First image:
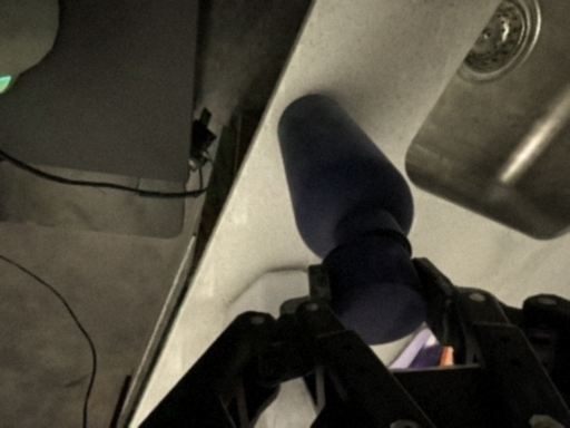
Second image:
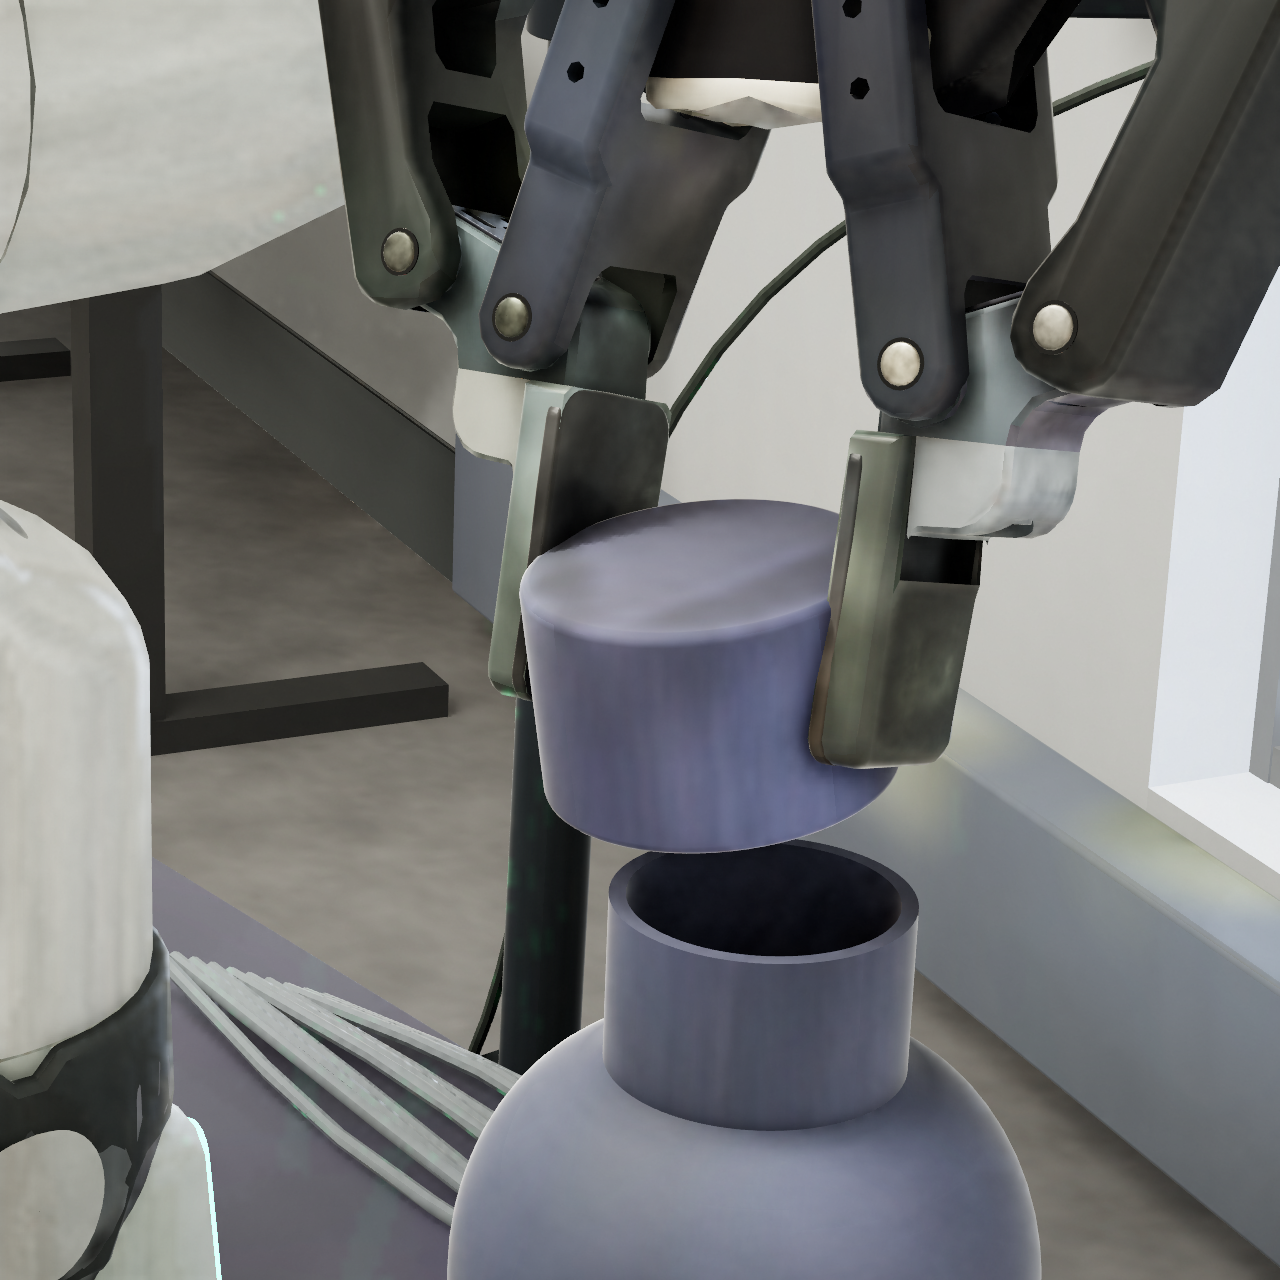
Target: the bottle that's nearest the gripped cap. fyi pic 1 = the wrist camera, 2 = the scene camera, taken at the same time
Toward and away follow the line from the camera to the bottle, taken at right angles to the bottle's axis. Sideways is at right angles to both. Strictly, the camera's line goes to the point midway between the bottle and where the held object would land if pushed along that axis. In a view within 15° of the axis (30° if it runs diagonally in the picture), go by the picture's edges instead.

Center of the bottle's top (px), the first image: (376, 258)
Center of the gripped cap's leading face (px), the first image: (364, 268)
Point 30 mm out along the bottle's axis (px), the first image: (397, 300)
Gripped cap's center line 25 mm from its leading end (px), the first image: (375, 312)
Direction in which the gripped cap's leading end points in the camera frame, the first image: [-0.01, -0.61, 0.79]
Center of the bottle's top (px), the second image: (763, 897)
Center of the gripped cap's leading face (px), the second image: (722, 775)
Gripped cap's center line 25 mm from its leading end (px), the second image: (702, 581)
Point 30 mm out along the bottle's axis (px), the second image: (776, 657)
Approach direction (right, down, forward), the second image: [-0.04, 0.94, 0.34]
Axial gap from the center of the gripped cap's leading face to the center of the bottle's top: 11.7 mm
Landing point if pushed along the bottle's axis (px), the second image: (718, 865)
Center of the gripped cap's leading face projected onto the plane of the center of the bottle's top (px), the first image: (358, 254)
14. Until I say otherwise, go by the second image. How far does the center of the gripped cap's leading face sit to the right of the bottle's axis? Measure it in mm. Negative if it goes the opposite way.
-5.6
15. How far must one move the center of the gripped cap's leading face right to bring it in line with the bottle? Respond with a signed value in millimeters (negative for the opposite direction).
+5.6
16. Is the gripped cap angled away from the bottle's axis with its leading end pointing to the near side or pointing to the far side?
Far side
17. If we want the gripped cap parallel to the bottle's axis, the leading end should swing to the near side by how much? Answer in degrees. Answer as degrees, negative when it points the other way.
+4
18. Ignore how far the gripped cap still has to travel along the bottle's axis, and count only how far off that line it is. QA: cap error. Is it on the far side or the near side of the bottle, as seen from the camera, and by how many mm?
Far side, 8.6 mm
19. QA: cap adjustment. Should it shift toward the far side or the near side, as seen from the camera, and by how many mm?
Near side, 8.6 mm
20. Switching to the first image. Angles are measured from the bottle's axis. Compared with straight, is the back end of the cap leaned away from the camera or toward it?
Away from the camera
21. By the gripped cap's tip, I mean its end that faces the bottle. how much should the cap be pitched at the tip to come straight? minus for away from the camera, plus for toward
-5°
